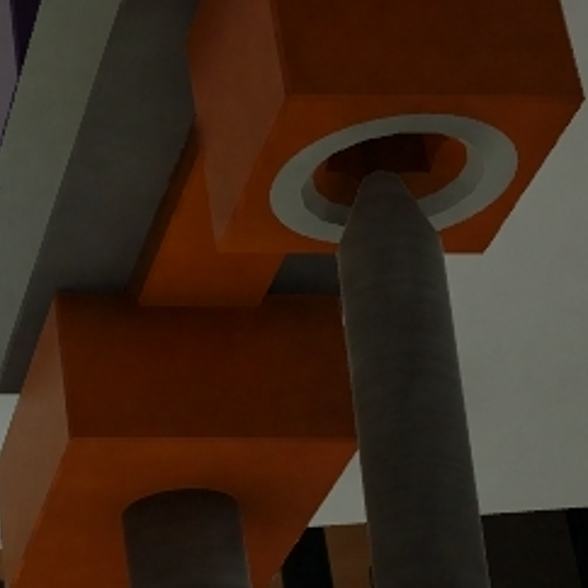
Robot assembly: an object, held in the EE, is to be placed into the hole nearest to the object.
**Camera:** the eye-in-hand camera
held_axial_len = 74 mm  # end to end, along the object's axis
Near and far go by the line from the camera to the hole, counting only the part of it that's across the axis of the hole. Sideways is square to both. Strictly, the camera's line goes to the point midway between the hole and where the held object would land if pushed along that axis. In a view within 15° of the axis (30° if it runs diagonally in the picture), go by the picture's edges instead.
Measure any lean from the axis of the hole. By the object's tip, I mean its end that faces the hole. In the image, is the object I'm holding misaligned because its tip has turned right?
Yes
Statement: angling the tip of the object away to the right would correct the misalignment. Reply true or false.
false
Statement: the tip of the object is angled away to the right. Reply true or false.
true
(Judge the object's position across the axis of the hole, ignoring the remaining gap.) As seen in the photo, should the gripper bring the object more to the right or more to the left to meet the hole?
It should bring it more to the right.
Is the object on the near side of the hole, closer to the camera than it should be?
Yes
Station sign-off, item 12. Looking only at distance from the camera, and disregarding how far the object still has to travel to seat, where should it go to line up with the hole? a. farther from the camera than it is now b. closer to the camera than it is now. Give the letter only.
a
